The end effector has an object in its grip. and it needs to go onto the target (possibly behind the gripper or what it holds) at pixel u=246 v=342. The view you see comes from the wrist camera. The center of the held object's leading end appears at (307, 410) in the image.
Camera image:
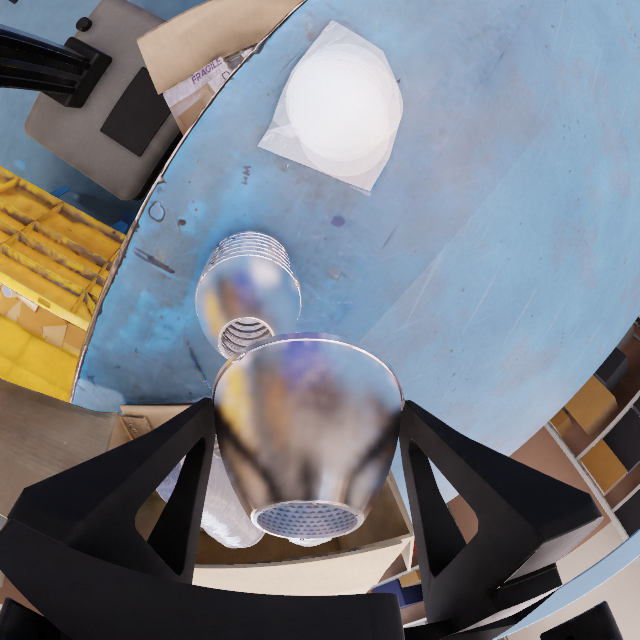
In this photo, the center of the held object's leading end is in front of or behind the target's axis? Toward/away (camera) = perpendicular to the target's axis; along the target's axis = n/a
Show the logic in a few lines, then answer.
Leading end at (307, 410), target at (246, 342)
Gap along the axis ≈ 61.5 mm
Pushed straight on, it lands at (290, 323)
Its miss has a component of 15.7 px toward the viewer
Scale that way ≈ 1.57 px/mm
Offset = 15.7 / 1.57 = 10.0 mm
Answer: in front
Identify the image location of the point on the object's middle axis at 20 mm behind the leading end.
(307, 454)
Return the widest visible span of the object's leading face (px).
190
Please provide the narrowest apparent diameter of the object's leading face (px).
129
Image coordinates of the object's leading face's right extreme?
(401, 408)
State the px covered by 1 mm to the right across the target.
1.8
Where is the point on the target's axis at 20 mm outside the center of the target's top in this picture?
(246, 366)
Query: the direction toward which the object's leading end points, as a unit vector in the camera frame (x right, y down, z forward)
[-0.02, -0.54, 0.84]
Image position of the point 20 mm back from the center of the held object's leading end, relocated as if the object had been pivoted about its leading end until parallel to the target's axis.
(316, 453)
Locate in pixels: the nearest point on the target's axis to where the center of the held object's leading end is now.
(246, 432)
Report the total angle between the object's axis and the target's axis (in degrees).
9
